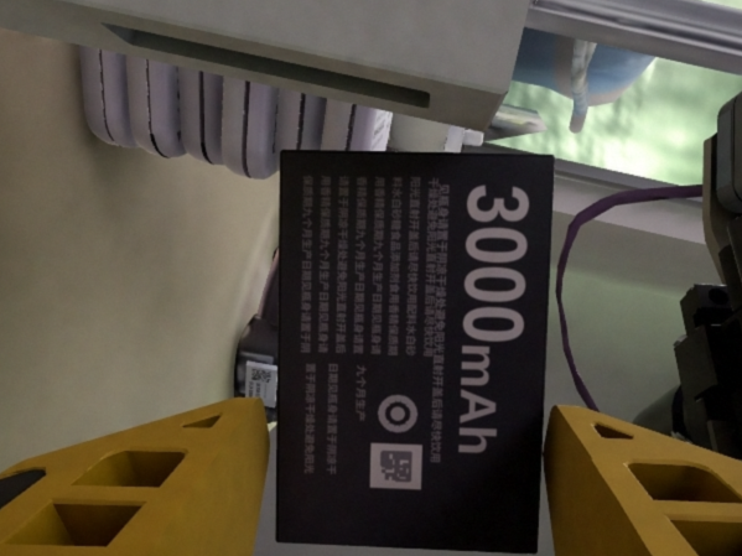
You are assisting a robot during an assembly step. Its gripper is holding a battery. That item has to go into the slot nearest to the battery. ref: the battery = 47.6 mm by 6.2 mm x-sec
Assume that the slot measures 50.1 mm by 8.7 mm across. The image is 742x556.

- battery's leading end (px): (416, 153)
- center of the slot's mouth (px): (270, 67)
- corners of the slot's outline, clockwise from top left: (97, 21), (430, 92), (429, 109), (130, 44)
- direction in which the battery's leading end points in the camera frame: [0.03, -1.00, -0.06]
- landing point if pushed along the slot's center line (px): (423, 121)
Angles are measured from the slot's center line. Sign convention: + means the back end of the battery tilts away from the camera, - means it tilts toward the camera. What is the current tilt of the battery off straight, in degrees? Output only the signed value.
-2
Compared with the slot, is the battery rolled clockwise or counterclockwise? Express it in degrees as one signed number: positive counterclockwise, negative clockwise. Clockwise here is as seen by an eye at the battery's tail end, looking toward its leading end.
-1
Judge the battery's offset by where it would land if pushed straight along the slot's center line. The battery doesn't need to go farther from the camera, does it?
No, it doesn't.
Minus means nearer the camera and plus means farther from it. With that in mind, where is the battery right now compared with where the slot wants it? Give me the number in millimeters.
+8 mm
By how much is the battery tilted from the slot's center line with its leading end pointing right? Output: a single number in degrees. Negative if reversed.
-11
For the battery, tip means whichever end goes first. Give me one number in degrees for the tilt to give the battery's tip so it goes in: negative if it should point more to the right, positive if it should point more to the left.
-11°
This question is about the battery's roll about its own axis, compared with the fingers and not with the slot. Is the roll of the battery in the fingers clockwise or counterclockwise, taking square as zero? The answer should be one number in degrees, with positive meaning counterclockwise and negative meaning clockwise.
0
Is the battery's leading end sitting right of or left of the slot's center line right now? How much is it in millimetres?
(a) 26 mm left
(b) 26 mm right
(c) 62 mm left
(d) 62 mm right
b
